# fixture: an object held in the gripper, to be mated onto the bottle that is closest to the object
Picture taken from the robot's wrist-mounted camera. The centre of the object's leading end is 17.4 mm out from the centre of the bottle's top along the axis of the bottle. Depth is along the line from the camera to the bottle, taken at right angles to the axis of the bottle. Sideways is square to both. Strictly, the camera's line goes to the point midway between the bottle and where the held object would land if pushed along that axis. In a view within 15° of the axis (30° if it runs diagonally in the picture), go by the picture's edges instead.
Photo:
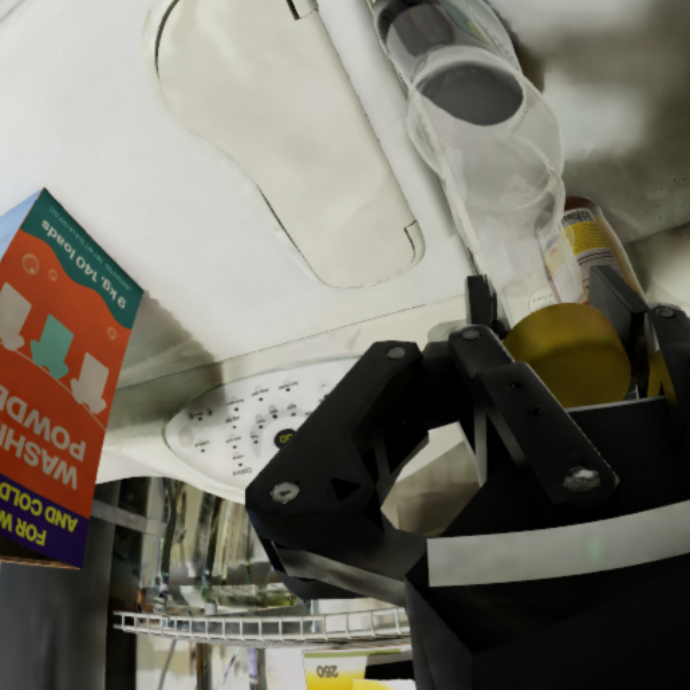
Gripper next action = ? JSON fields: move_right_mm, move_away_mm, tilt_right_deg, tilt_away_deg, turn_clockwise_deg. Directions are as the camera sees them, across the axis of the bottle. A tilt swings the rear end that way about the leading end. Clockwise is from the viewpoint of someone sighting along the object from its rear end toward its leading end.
{"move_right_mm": -0.3, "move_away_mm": -6.3, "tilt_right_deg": -2, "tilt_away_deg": 18, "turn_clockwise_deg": 0}

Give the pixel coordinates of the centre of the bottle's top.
(539, 294)

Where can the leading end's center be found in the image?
(558, 351)

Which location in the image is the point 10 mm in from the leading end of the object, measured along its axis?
(566, 374)

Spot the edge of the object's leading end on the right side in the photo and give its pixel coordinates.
(614, 332)

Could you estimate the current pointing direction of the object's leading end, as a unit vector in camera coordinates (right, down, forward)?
[-0.02, -0.51, 0.86]

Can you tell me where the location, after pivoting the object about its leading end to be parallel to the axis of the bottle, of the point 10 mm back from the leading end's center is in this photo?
(567, 381)

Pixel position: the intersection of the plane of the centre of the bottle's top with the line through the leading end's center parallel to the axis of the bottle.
(543, 305)
